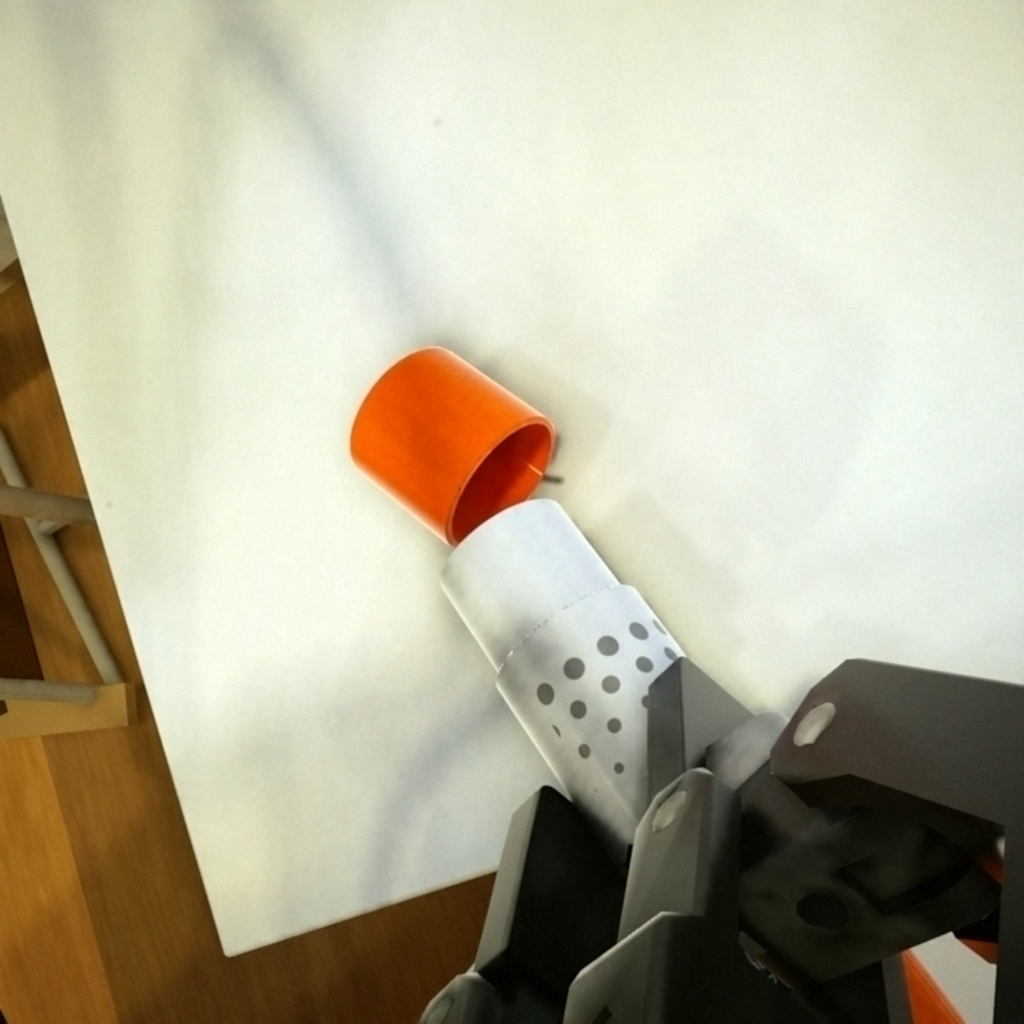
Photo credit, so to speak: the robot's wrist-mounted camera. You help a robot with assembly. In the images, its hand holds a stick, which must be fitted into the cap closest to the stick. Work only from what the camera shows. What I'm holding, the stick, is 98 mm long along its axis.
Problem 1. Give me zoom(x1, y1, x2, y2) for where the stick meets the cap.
zoom(300, 310, 860, 870)
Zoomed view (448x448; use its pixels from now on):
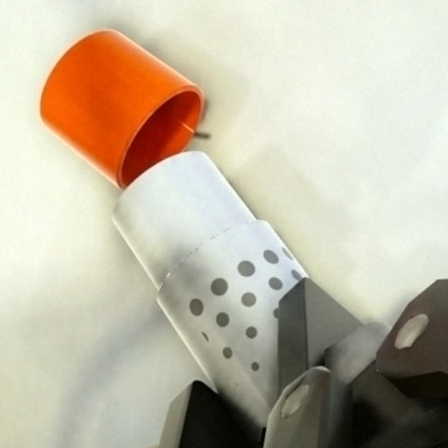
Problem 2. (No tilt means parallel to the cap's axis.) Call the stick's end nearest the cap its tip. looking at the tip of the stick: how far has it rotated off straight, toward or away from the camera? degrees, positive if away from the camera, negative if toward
+3°
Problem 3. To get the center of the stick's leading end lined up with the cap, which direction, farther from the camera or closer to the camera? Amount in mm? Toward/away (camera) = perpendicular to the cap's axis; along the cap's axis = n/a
2.9 mm farther
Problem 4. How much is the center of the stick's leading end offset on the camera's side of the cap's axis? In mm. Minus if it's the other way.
2.9
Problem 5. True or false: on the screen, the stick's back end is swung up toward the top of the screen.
False
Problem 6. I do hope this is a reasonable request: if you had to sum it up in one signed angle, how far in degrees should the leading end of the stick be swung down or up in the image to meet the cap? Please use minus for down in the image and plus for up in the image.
-15°
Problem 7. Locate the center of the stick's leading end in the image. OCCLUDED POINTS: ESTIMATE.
(161, 190)
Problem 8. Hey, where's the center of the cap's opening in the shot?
(162, 140)
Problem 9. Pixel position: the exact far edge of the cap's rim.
(179, 154)
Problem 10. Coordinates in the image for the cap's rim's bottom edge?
(126, 187)
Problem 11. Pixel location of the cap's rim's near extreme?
(143, 124)
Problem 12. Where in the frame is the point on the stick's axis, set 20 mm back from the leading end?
(215, 266)
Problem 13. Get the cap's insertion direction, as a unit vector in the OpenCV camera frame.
[-0.74, -0.56, 0.38]
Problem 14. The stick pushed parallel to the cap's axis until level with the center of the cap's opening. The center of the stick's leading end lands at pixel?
(133, 168)
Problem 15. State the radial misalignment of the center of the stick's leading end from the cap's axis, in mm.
8.8
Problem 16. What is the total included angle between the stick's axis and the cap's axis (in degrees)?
15
